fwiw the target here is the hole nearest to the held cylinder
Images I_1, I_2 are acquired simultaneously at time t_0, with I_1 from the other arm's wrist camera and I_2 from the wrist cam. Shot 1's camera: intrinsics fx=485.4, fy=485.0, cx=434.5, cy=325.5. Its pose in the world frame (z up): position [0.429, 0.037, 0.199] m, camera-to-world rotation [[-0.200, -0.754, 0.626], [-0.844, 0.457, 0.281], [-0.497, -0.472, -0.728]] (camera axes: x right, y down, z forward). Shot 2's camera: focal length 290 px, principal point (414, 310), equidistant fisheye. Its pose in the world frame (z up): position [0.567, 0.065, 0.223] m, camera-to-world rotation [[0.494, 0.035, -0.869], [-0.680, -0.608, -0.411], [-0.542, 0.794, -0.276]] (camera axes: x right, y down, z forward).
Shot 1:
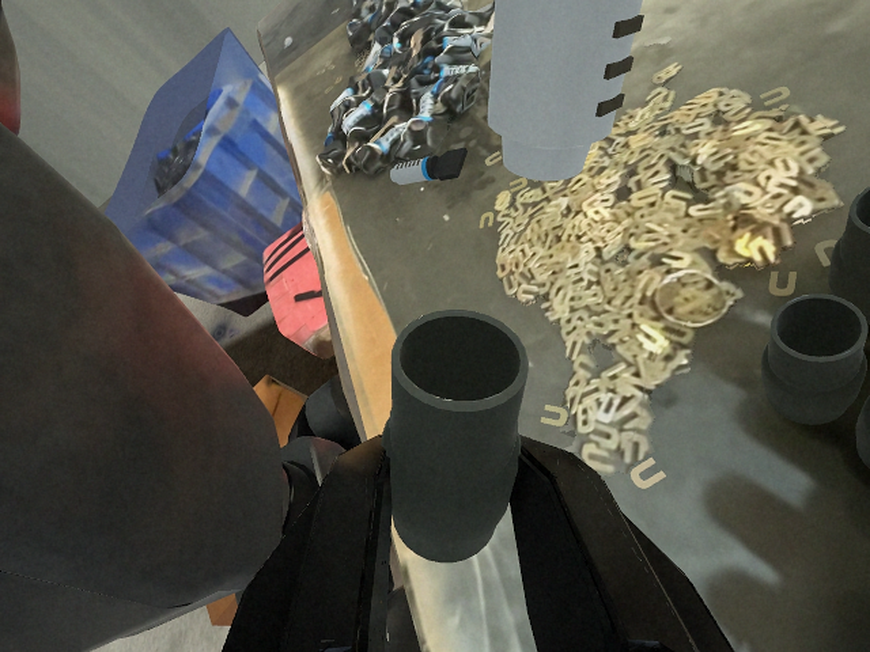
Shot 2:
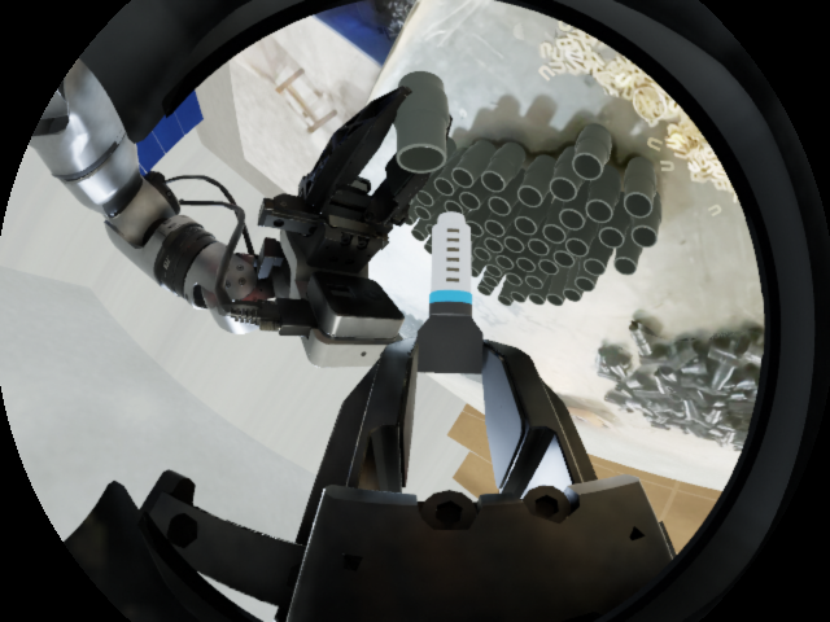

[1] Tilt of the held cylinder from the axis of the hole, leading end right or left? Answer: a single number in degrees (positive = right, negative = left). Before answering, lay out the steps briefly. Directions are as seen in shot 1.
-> Leading end at (542, 162)
10 mm back along its center line: (555, 76)
If it were straight, that would be at (558, 76)
The difference has a component of 2.4 px left
At about 9.08 px/mm, that's 2.4 / 9.08 = 0.3 mm
Its rear end leans asin(0.3 / 10) = 2° that way, so its leading end points right
Answer: 2

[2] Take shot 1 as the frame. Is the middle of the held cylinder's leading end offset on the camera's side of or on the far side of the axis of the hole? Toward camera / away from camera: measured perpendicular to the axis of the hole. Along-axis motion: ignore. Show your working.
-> Shot 1: leading end at (542, 162), hole at (460, 352)
Shot 2: leading end at (451, 217), hole at (421, 160)
Let g be the gap along the axis, d the offset away from shot 1's camera, and s the offset to the right in shot 1
s ≈ 7.7 mm
In shot 1 it looks 24.6 mm out along the axis: 0.71 g + 0.7 d - 0.05 s = 24.6
In shot 2 it looks 22.1 mm out along the axis: 0.8 g - 0.36 d + 0.48 s = 22.1
Solving: g = 26.8 mm, d = 8.5 mm
Answer: Far side

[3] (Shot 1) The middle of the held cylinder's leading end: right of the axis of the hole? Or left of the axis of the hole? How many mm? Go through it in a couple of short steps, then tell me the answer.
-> Leading end at (542, 162), hole at (460, 352)
Gap along the axis ≈ 26.8 mm
Pushed straight in, it lands at (514, 323)
Its miss has a component of 49.5 px right
Scale that way ≈ 6.41 px/mm
Offset = 49.5 / 6.41 = 7.7 mm
Answer: 7.7 mm right
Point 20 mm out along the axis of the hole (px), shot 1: (469, 238)
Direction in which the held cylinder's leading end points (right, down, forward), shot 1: [0.01, 0.73, 0.68]
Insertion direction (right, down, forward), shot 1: [-0.02, 0.75, 0.66]
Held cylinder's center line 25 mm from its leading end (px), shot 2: (451, 280)
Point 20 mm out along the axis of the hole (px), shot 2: (421, 200)
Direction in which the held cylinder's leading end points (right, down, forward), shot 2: [0.04, -0.99, 0.13]
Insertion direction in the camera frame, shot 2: [0.00, -0.99, 0.13]
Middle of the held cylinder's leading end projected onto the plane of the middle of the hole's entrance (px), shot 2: (448, 162)
